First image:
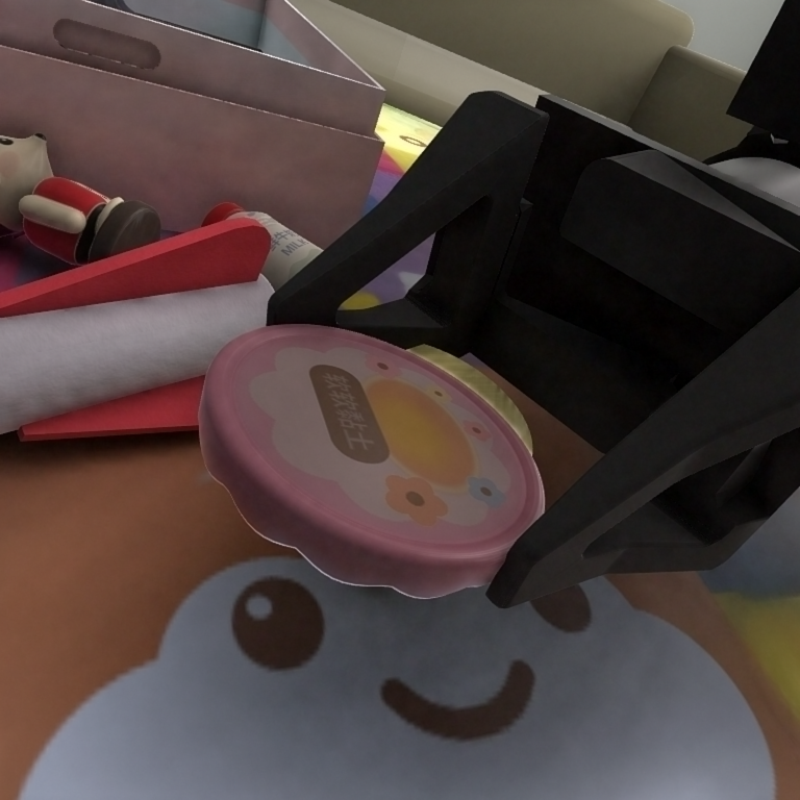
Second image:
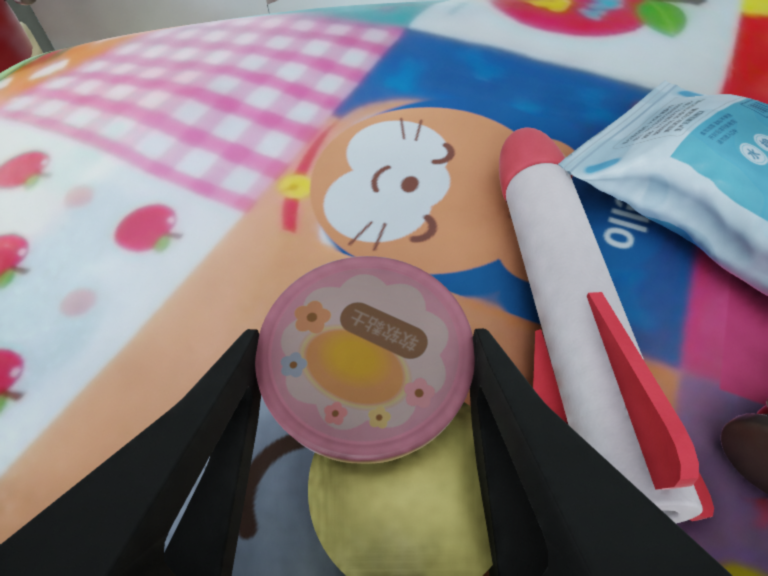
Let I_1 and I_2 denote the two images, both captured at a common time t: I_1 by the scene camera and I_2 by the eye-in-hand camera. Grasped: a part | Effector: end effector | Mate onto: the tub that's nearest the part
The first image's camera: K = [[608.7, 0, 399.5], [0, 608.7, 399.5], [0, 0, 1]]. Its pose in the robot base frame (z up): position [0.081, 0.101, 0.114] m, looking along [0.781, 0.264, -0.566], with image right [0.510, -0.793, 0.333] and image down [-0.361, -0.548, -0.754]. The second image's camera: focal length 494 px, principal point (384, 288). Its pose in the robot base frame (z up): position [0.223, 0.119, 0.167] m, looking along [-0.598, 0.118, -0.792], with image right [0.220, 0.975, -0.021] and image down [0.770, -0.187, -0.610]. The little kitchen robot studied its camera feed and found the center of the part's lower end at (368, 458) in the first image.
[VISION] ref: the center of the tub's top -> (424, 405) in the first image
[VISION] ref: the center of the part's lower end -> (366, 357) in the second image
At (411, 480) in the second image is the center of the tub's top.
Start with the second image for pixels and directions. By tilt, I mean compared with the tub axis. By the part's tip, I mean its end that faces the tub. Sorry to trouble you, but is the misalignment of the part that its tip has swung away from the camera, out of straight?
Yes
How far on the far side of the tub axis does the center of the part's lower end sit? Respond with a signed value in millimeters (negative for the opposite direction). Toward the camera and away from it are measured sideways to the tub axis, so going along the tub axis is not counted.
+31.2
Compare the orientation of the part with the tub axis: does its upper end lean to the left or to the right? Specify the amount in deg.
0°
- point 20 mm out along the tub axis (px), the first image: (459, 330)
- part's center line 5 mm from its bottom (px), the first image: (380, 435)
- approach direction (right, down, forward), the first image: [-0.33, 0.75, 0.57]
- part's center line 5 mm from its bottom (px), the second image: (365, 350)
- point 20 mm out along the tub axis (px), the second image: (413, 452)
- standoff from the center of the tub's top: 7.4 mm
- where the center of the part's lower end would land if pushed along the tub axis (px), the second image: (367, 370)
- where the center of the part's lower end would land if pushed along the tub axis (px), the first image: (356, 487)
